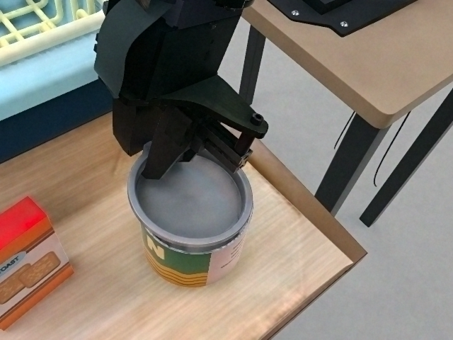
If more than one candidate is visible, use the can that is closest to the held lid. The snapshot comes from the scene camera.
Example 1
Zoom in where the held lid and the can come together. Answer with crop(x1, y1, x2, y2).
crop(60, 80, 290, 310)
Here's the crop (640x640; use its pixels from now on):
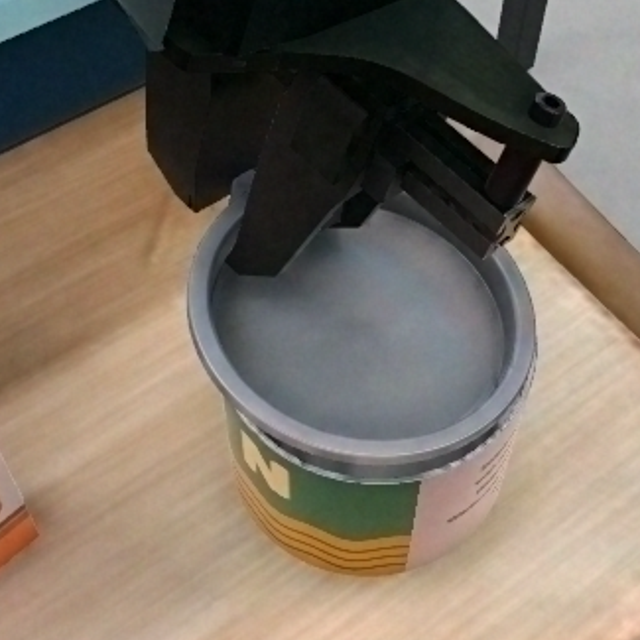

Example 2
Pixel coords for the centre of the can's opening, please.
(378, 335)

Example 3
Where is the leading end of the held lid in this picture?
(358, 325)

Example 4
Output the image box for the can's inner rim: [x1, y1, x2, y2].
[223, 212, 530, 477]

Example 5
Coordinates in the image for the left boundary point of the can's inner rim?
(222, 325)

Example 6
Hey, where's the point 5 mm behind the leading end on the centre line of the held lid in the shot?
(363, 311)

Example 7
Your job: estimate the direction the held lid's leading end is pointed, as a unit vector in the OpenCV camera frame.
[-0.26, 0.60, 0.76]

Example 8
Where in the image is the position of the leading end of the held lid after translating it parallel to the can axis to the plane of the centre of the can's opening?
(357, 346)

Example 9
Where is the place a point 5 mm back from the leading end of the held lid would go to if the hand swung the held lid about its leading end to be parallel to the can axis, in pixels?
(359, 312)

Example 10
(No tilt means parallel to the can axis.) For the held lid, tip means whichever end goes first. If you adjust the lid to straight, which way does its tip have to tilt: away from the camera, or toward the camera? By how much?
Away from the camera, 3.6 degrees

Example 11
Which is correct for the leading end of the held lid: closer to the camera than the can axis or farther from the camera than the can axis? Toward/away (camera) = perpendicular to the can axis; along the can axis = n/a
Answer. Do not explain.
closer

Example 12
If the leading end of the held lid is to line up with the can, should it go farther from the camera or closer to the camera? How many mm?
farther, 3 mm
